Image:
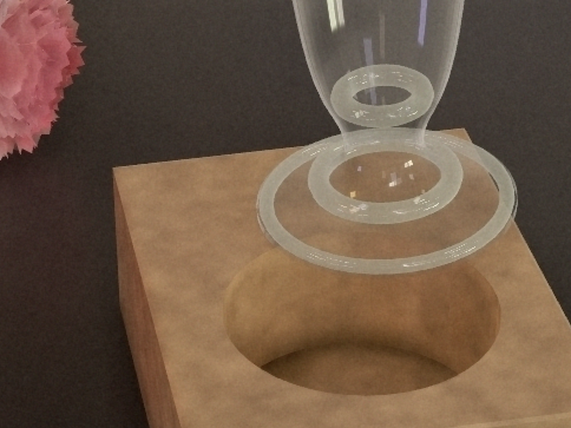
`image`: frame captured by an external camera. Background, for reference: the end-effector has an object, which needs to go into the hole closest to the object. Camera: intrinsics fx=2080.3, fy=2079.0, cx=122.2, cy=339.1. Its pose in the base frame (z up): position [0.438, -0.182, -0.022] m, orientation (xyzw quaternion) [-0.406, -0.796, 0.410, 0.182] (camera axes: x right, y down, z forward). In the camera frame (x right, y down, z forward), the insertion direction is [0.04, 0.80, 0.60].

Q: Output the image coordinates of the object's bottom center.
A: (386,204)
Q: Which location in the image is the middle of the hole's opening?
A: (360,309)
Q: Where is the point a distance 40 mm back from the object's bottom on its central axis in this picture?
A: (380,32)
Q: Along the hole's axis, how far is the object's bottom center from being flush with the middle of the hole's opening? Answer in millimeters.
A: 1.8 mm
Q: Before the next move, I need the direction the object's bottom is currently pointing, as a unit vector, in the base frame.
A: [-0.04, 0.04, -1.00]
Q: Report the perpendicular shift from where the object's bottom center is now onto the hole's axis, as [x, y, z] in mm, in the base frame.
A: [32.0, 13.9, 0.0]
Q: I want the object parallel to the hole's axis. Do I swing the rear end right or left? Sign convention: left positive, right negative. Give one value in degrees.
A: -3
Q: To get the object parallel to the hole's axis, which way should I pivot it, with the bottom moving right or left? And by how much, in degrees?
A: Left, 3°
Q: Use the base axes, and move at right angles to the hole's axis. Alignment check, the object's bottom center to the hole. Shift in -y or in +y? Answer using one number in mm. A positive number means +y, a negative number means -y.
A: 13.9
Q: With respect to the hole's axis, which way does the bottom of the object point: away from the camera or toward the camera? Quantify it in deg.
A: Away, 1°
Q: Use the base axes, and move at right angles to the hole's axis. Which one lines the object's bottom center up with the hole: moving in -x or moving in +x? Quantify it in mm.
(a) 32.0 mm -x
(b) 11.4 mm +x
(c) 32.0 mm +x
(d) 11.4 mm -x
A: c
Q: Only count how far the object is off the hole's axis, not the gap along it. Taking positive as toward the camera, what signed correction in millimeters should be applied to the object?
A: +34.6 mm
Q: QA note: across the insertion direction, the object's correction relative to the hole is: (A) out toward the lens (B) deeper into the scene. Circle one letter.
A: A
